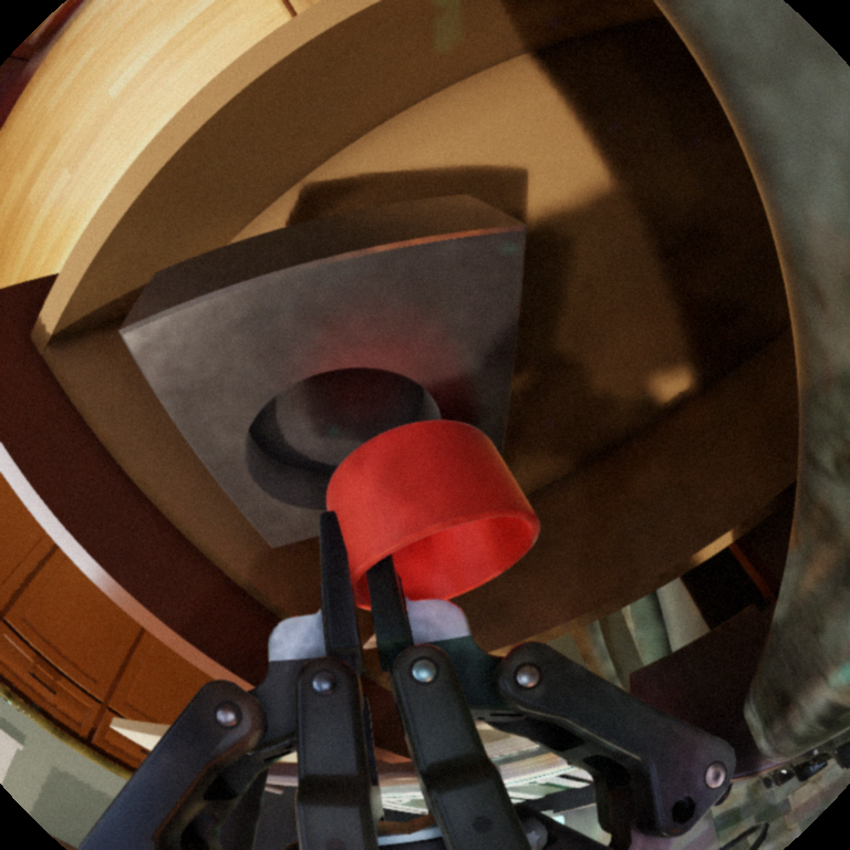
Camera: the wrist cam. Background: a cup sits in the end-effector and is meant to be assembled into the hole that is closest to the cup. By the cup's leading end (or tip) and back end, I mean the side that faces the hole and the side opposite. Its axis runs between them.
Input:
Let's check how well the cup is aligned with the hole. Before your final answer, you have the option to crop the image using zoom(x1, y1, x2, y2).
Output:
zoom(80, 230, 530, 680)
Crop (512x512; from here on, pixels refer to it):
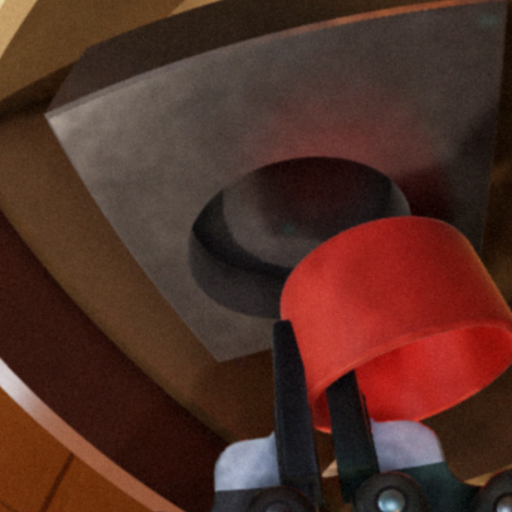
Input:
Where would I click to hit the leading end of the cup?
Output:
(376, 282)
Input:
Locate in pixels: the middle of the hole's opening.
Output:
(303, 252)
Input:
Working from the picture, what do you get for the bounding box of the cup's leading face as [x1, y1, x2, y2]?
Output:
[281, 211, 464, 335]
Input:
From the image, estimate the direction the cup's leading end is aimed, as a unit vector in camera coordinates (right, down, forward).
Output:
[-0.32, -0.69, 0.65]
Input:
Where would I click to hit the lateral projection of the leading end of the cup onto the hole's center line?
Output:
(308, 275)
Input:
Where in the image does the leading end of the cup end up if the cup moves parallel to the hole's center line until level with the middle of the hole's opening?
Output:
(368, 261)
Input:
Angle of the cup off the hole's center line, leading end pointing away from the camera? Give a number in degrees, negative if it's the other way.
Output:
0
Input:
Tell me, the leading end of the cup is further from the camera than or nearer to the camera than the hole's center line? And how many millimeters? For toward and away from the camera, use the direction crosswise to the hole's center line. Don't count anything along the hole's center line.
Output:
further, 11.8 mm
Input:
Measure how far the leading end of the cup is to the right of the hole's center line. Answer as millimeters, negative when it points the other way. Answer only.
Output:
15.5
